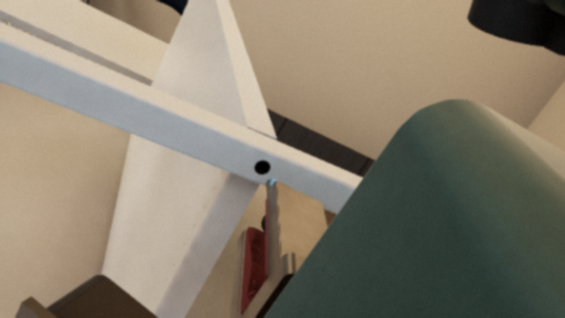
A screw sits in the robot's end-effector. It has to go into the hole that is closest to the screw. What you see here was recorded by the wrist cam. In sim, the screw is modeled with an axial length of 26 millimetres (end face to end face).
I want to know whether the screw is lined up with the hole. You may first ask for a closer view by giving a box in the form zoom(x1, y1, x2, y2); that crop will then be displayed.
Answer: zoom(200, 100, 320, 220)
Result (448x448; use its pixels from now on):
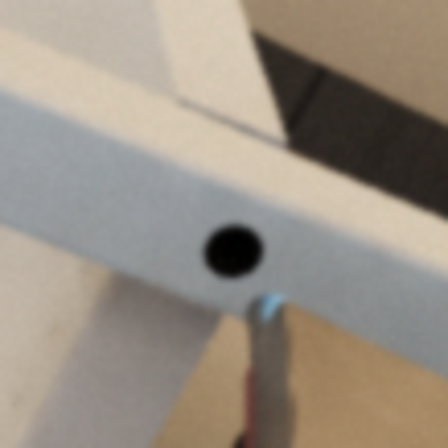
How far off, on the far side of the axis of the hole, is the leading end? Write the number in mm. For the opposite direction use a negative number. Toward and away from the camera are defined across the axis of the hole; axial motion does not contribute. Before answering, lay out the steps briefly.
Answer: Leading end at (270, 311), hole at (233, 251)
Gap along the axis ≈ 17.4 mm
Pushed straight in, it lands at (246, 228)
Its miss has a component of 19.1 px toward the camera
Scale that way ≈ 8.28 px/mm
Offset = 19.1 / 8.28 = 2.3 mm
Answer: -2.3
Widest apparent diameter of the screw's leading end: 48 px
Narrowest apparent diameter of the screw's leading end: 42 px
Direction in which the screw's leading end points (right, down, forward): [-0.08, -0.48, 0.88]
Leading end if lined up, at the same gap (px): (255, 336)
